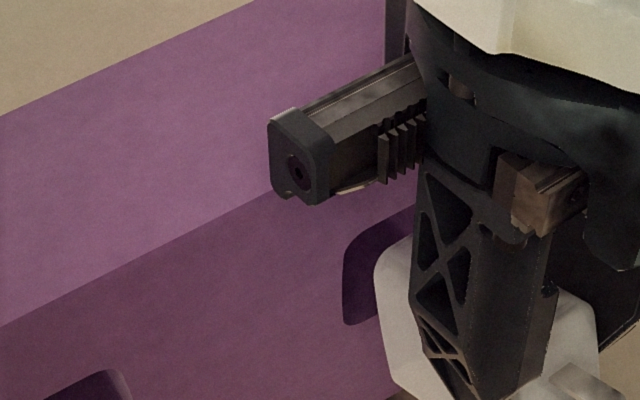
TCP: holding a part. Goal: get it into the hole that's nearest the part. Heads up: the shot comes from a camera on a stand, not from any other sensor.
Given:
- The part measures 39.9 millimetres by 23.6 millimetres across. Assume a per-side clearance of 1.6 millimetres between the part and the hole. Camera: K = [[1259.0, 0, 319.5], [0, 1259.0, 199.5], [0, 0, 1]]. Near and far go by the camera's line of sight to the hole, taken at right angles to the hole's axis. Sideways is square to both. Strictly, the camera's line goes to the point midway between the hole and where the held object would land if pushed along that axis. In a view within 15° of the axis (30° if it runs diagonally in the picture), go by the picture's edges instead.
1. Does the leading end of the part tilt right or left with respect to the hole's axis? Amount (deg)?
16° left

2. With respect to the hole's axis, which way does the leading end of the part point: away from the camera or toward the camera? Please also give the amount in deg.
20° away

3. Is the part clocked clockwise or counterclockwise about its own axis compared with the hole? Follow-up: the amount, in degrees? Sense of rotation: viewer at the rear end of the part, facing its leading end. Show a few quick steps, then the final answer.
Across its leading end, its midline runs from [379, 328] to [456, 279]
Matched to the hole, that would run from [380, 332] to [455, 275]
So it's rolled about 6° clockwise
=> 6° clockwise

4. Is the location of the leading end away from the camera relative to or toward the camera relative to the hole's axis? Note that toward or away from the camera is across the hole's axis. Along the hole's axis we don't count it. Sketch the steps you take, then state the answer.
Leading end at [418, 303], hole at [390, 264]
Gap along the axis ≈ 10.4 mm
Pushed straight in, it lands at [394, 270]
Its miss has a component of 7.1 px away from the camera
Scale that way ≈ 1.75 px/mm
Offset = 7.1 / 1.75 = 4.1 mm
=> away
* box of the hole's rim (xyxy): [341, 198, 440, 324]
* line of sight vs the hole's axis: 66°
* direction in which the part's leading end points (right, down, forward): [-0.60, -0.36, 0.72]
